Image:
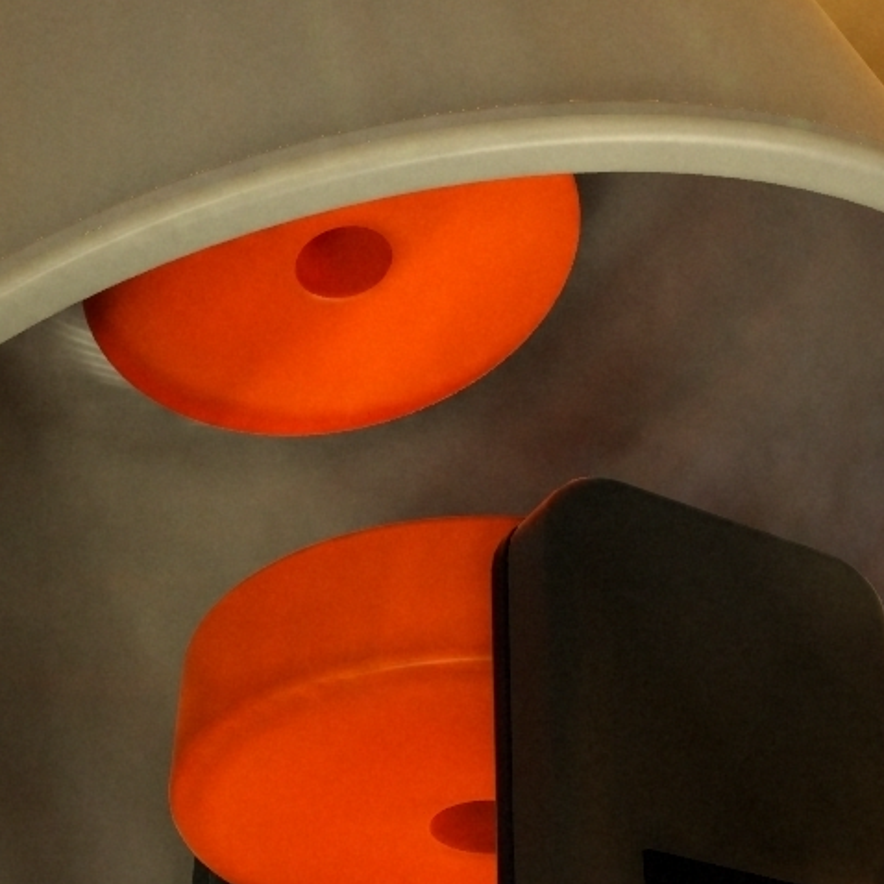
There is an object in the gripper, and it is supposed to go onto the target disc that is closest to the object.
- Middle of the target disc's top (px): (340, 276)
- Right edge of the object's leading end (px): (783, 655)
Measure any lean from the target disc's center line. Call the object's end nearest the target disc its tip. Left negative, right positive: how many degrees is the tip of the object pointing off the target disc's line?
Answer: 14°
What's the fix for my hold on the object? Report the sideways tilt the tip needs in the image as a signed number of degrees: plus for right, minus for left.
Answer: -14°
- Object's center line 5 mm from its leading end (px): (484, 749)
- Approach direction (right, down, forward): [-0.24, -0.76, 0.60]
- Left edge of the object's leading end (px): (195, 701)
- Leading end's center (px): (483, 678)
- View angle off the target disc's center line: 46 deg
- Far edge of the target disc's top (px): (385, 428)
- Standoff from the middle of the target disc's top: 34 mm
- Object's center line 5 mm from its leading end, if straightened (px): (503, 747)
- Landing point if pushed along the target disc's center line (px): (369, 294)
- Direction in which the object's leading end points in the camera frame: [0.00, -0.79, 0.62]
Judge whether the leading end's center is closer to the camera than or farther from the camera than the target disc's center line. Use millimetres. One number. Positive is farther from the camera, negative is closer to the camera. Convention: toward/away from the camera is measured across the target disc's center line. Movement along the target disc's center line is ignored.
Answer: 3
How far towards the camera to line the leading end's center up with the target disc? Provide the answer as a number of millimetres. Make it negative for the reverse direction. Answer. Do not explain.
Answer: 3
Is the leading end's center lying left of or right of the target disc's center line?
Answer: Right
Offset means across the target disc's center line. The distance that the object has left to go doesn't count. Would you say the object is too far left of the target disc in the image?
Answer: No
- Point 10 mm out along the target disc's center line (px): (368, 375)
